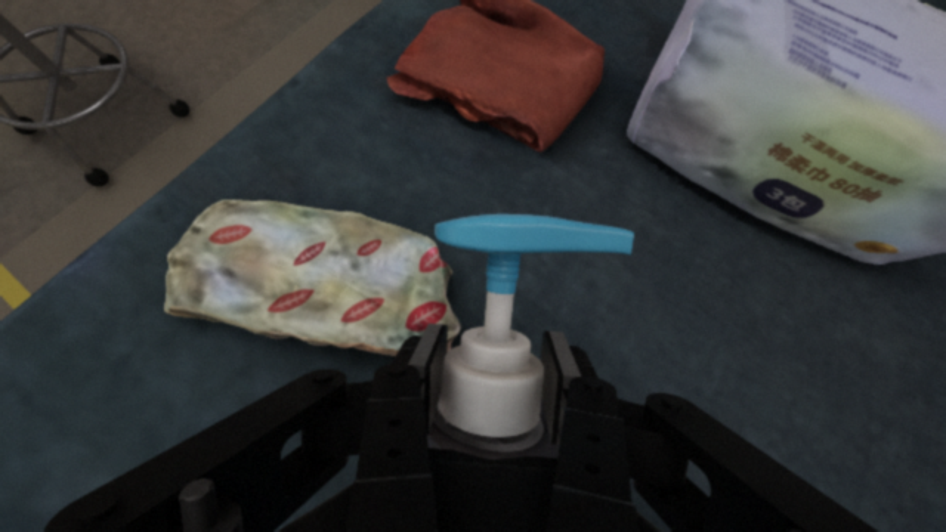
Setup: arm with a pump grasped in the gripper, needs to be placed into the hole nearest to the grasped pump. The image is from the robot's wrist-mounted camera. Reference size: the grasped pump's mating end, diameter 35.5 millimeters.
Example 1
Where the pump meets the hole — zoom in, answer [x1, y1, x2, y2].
[240, 72, 700, 532]
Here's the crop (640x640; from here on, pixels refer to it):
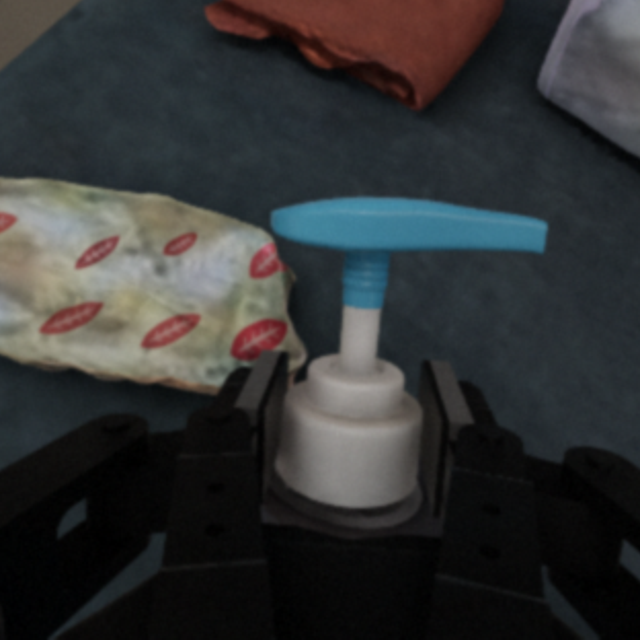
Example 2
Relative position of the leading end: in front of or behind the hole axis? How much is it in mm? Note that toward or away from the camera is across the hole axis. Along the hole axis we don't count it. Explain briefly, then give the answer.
Leading end at (346, 468), hole at (341, 473)
Gap along the axis ≈ 5.3 mm
Pushed straight in, it lands at (342, 487)
Its miss has a component of 12.5 px toward the viewer
Scale that way ≈ 2.03 px/mm
Offset = 12.5 / 2.03 = 6.2 mm
So: 6.2 mm in front
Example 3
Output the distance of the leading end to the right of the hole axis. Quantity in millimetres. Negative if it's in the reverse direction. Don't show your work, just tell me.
1.1
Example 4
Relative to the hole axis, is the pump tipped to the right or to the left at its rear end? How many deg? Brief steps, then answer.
Leading end at (346, 468)
50 mm back along its center line: (365, 276)
If it were straight, that would be at (390, 281)
The difference has a component of 26.3 px to the left
At about 4.17 px/mm, that's 26.3 / 4.17 = 6.3 mm
Its rear end leans asin(6.3 / 50) = 7° that way, so its leading end points to the right
So: 7° left
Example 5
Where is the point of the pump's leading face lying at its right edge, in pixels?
(416, 479)
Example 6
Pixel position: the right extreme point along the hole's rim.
(407, 492)
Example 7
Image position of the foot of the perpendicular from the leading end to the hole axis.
(345, 456)
